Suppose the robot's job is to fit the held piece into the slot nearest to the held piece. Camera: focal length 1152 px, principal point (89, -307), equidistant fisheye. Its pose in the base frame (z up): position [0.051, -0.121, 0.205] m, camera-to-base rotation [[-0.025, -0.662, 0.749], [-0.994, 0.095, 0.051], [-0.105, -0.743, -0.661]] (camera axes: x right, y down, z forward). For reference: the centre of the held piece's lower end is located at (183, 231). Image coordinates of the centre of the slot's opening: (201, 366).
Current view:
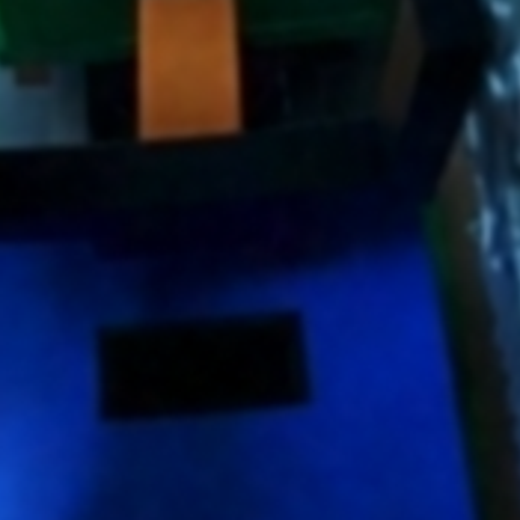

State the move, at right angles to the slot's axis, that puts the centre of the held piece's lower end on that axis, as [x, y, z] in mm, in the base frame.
[-14.8, -0.9, 0.0]
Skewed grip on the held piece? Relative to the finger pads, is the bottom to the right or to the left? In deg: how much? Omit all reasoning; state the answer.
1° right
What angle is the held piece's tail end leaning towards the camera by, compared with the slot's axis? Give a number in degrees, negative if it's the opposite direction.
-1
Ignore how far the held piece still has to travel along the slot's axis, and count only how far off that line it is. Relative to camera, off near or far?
Far
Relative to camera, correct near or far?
Near
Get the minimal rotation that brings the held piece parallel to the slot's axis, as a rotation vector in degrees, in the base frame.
[0, -1, 0]
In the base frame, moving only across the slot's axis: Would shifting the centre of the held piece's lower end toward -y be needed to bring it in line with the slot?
yes
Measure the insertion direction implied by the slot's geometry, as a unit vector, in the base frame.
[0.00, 0.00, -1.00]
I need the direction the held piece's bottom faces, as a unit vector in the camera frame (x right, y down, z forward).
[0.10, 0.75, 0.65]
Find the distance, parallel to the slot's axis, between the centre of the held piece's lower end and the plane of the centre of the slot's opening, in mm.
Hard to tell when looking along the axis: roughly 3 to 17 mm. A look from the side would help.
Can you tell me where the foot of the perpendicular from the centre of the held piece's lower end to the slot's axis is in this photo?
(200, 351)
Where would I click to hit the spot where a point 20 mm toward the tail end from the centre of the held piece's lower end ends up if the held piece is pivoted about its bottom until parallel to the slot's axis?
(175, 159)
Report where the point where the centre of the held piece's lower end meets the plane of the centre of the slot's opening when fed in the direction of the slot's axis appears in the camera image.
(185, 251)
